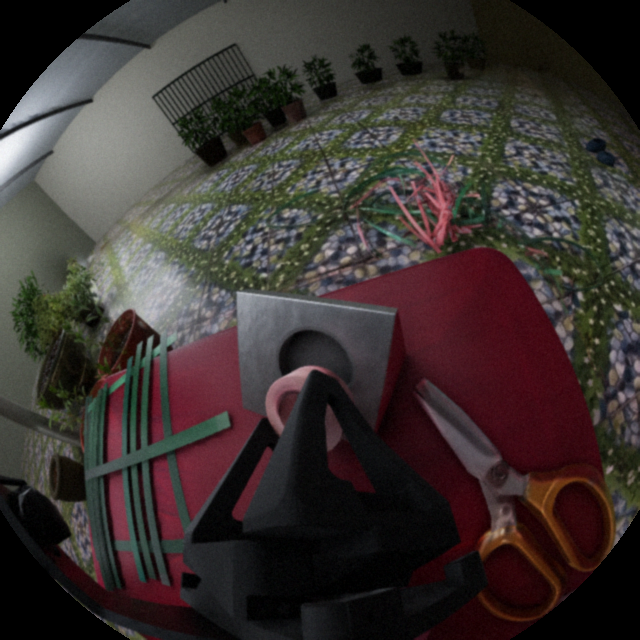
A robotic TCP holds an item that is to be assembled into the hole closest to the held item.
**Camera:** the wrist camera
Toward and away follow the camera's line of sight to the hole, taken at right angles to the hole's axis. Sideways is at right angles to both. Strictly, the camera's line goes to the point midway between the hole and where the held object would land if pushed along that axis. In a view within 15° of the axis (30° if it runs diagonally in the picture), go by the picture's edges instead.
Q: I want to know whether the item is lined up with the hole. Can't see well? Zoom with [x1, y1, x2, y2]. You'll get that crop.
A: [220, 290, 400, 470]
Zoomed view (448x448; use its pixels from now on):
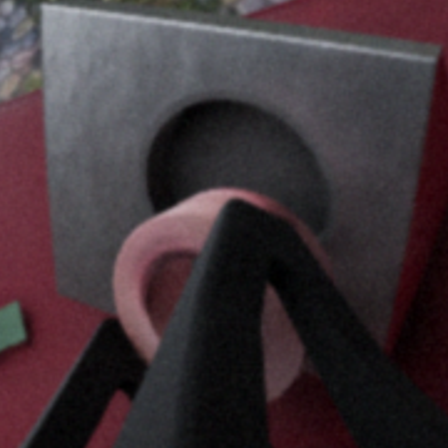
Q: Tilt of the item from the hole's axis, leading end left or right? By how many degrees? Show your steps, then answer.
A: Leading end at (242, 283)
10 mm back along its center line: (220, 301)
If it were straight, that would be at (225, 307)
The difference has a component of 7.0 px left
At about 4.78 px/mm, that's 7.0 / 4.78 = 1.5 mm
Its tail end leans asin(1.5 / 10) = 9° that way, so its leading end points right
Answer: 9° right
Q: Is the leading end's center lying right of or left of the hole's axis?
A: Right
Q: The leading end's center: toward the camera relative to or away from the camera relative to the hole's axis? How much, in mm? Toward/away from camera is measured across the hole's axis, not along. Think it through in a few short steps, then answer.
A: Leading end at (242, 283), hole at (232, 194)
Gap along the axis ≈ 13.5 mm
Pushed straight in, it lands at (263, 254)
Its miss has a component of 27.8 px away from the camera
Scale that way ≈ 3.48 px/mm
Offset = 27.8 / 3.48 = 8.0 mm
Answer: 8.0 mm away
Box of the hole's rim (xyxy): [145, 99, 328, 279]
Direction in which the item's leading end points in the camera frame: [0.45, -0.12, 0.89]
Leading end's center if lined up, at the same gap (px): (208, 219)
